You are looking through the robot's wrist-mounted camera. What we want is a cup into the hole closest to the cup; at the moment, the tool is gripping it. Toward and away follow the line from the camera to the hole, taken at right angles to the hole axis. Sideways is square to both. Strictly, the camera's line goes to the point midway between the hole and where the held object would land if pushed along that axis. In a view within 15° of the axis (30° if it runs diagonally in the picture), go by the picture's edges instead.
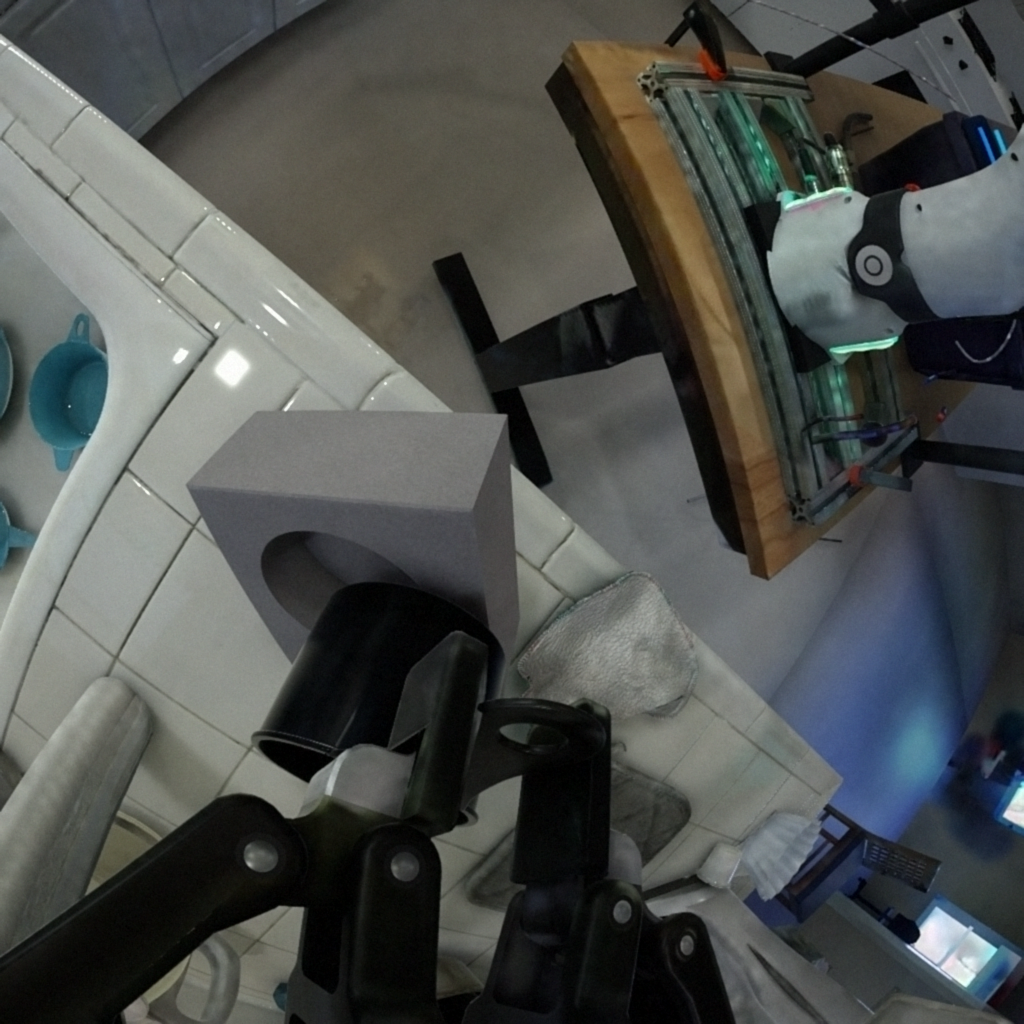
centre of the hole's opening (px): [345, 602]
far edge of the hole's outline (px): [333, 643]
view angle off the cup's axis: 62°
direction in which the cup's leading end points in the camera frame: [0.20, -0.67, 0.71]
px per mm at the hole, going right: 2.6
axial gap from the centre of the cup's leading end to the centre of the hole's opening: 3.7 mm
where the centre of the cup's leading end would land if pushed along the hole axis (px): [418, 630]
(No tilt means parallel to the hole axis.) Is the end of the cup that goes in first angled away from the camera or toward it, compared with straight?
toward
